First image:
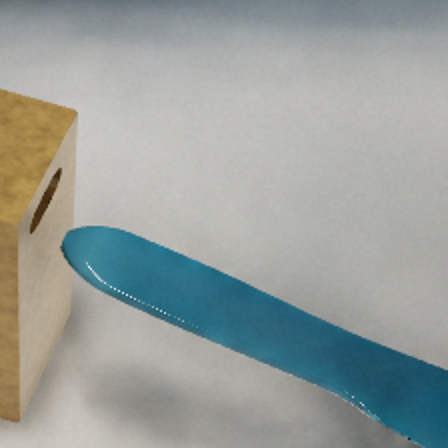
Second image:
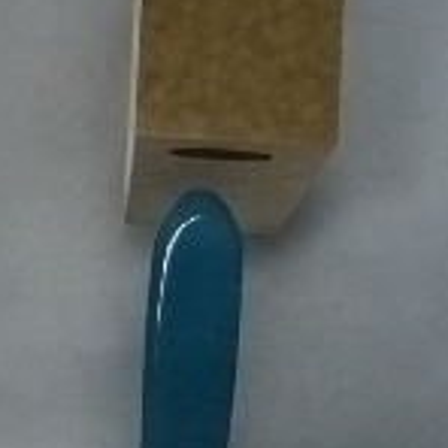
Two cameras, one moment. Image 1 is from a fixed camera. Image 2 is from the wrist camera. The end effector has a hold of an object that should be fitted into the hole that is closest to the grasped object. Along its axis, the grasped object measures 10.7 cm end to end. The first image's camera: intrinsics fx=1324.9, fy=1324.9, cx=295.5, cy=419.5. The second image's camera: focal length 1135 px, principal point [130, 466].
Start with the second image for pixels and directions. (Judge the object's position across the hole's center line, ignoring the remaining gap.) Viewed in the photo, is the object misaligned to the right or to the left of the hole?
Left
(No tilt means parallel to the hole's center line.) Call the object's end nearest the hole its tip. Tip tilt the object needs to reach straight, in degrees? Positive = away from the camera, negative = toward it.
+11.7°
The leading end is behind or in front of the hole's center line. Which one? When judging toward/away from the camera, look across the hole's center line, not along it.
Behind
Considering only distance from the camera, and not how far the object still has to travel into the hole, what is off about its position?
It is too far from the camera
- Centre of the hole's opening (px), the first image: [46, 199]
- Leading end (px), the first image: [63, 239]
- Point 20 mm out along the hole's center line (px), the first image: [175, 236]
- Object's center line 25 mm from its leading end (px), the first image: [216, 305]
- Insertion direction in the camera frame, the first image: [-0.96, -0.27, 0.01]
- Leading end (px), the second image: [201, 190]
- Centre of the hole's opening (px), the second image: [221, 154]
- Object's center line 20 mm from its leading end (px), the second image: [192, 335]
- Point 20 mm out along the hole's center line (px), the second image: [214, 302]
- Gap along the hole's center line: 4 mm
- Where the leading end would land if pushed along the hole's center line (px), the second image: [203, 165]
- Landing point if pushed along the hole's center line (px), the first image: [41, 232]
